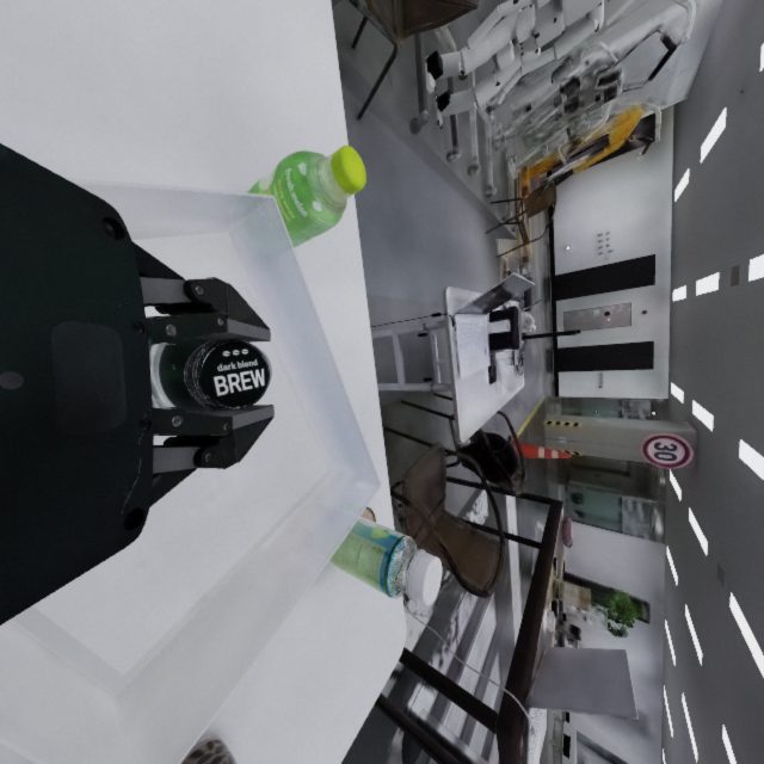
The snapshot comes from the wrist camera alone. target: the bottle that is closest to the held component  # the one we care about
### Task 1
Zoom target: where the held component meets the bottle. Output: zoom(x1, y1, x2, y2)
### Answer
zoom(100, 250, 310, 460)
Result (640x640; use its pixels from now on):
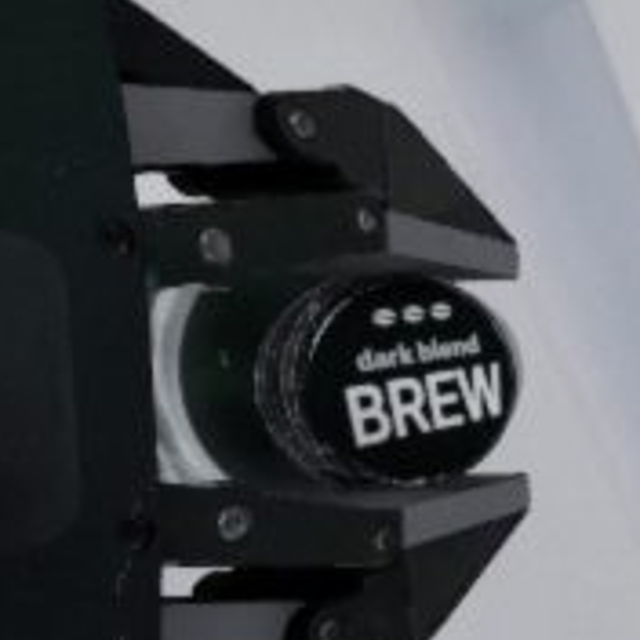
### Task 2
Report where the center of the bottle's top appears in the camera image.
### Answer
(445, 369)
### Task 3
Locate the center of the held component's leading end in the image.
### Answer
(372, 381)
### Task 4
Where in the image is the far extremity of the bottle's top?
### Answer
(523, 364)
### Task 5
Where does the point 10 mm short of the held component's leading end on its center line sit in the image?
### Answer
(399, 380)
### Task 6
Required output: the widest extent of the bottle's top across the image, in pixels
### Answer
172
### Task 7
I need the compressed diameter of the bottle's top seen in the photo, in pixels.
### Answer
165
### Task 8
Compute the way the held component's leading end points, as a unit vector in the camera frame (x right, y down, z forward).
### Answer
[-0.81, 0.00, 0.59]
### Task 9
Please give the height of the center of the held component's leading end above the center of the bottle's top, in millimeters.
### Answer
3
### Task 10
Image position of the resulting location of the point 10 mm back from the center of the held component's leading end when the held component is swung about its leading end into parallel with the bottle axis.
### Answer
(397, 380)
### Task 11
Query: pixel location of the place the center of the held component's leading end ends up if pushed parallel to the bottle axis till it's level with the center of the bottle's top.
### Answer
(365, 382)
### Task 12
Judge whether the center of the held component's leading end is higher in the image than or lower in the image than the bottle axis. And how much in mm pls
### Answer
1 mm lower
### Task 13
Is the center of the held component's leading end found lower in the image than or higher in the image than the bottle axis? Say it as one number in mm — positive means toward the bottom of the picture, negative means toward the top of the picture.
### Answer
1
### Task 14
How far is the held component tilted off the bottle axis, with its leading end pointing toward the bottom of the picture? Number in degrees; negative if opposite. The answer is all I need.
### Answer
-1
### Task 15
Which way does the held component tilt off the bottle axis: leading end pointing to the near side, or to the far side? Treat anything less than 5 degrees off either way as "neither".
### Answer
neither
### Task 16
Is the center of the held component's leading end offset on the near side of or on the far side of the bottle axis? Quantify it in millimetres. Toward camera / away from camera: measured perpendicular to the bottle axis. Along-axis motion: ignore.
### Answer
15 mm to the near side
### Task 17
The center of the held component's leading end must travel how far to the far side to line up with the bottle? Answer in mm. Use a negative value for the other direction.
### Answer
15
